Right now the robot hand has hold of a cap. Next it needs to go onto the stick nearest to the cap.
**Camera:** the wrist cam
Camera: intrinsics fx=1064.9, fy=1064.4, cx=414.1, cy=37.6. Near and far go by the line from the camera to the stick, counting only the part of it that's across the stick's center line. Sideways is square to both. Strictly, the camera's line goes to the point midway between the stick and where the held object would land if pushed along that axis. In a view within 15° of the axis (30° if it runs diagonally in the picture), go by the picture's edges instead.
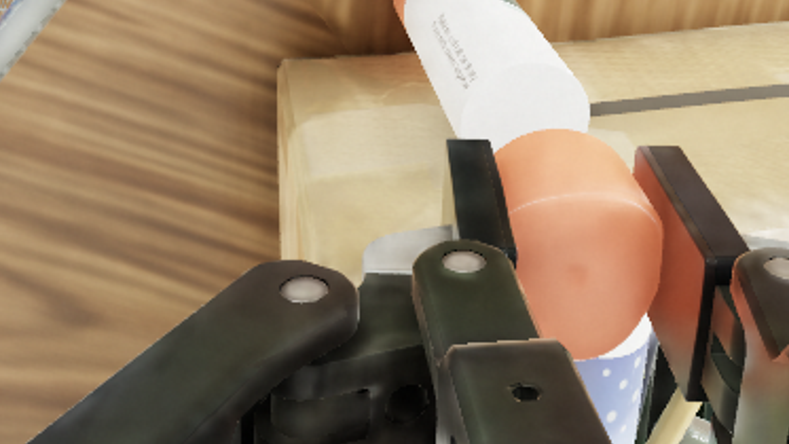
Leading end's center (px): (553, 208)
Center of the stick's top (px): (525, 123)
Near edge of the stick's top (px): (494, 72)
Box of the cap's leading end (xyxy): [469, 127, 637, 285]
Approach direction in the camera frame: [-0.18, -0.38, 0.91]
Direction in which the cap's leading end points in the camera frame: [-0.01, -0.23, 0.97]
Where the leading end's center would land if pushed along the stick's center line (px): (501, 117)
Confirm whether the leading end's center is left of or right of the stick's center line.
Left
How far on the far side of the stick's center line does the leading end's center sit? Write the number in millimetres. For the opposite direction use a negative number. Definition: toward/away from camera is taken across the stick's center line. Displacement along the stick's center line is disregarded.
-4.0
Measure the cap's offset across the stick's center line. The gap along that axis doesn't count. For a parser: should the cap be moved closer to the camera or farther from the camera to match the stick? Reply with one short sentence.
It should be moved farther from the camera.
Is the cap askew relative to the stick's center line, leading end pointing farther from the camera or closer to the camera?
Farther
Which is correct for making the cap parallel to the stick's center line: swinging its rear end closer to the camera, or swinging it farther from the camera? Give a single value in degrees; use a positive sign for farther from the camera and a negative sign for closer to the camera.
13
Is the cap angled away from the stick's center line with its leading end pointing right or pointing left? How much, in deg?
4° right
